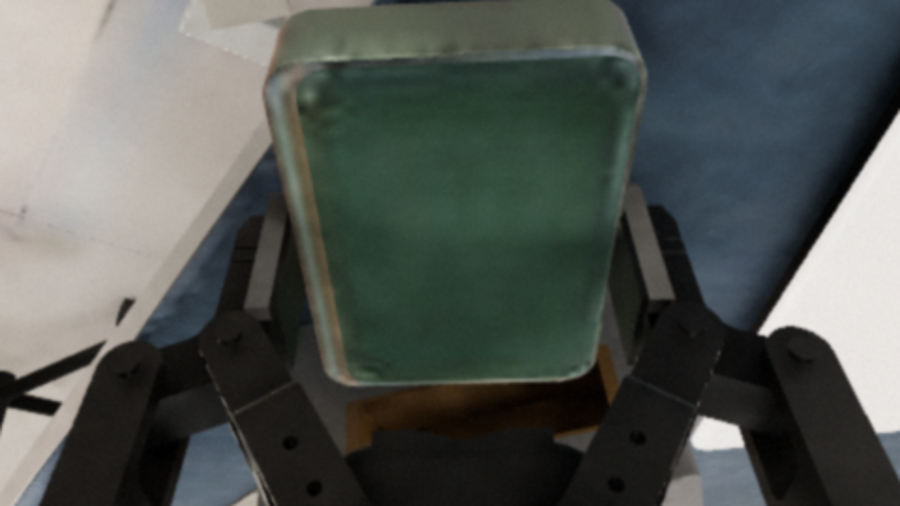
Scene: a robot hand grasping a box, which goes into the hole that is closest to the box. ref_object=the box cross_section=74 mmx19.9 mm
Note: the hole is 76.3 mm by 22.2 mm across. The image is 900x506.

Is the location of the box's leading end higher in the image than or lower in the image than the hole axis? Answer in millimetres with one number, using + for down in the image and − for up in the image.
-9.8
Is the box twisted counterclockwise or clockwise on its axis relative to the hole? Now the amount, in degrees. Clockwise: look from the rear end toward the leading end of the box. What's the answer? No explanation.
Clockwise, 3.8°
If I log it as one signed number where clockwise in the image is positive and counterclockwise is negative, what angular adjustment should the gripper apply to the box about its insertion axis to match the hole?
-3.8°
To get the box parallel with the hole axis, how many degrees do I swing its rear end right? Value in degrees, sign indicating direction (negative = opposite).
-14.8
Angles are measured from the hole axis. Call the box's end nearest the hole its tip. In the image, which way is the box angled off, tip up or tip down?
Tip down
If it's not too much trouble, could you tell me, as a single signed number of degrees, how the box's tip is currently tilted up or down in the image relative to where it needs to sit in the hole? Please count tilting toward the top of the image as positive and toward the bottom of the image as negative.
-8.7°
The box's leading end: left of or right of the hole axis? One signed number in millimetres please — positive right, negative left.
-0.5
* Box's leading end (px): x=458, y=354
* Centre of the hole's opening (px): x=477, y=412
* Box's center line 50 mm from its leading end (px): x=455, y=236
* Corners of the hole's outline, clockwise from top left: x=357, y=403, x=594, y=350, x=613, y=422, x=360, y=475
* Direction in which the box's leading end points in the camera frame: [0.04, 0.75, 0.66]
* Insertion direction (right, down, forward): [0.30, 0.61, 0.73]
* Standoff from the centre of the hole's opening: 19.2 mm
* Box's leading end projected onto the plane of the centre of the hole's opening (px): x=474, y=381
